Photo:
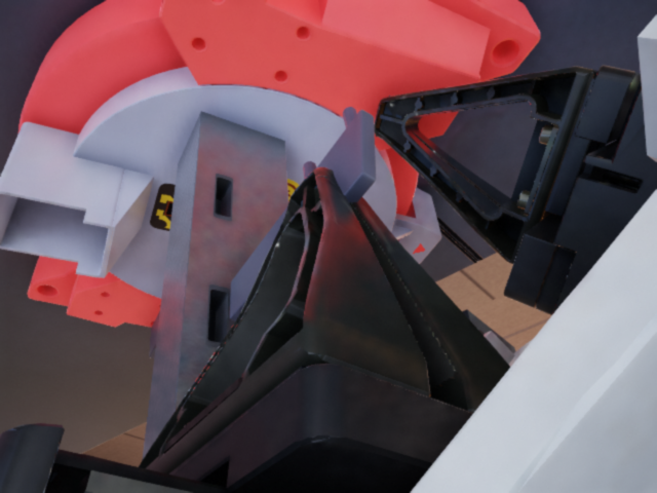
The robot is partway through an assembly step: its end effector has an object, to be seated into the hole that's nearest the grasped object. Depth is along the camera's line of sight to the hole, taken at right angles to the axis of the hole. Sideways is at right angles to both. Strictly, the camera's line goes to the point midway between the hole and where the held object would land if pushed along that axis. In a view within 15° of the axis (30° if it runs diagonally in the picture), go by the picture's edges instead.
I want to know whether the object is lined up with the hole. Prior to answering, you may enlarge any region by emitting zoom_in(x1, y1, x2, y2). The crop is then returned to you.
zoom_in(160, 250, 280, 370)
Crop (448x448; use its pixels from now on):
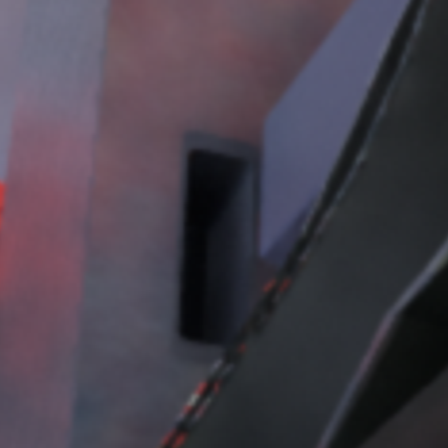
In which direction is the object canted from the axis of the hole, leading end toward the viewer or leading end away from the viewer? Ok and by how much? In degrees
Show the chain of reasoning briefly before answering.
If it were straight, the object would be seen about 39° from end-on
It's seen about 49° from end-on
Its rear end leans 49 - 39 = 10° away from the viewer, so its leading end points toward the viewer
Answer: Toward, 10°
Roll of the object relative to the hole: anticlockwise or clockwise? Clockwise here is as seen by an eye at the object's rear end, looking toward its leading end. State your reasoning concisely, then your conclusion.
Across its leading end, its midline runs from (257, 190) to (303, 207)
Matched to the hole, that would run from (257, 191) to (303, 205)
So it's rolled about 4° clockwise
Answer: Clockwise
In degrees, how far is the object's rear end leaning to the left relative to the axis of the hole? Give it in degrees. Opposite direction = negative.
-3
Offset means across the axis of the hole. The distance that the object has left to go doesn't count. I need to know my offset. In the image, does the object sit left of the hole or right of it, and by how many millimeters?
Right of it, 1.9 mm
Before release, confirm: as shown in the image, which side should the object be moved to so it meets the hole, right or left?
Left
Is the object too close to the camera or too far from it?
Too far
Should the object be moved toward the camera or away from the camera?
toward the camera
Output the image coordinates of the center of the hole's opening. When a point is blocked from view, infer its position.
(217, 246)
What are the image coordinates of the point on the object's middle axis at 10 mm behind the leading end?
(344, 118)
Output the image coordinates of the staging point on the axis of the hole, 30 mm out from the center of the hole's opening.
(369, 23)
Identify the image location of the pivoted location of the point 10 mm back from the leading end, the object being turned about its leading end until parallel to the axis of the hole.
(330, 128)
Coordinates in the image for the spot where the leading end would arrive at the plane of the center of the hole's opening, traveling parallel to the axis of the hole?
(258, 230)
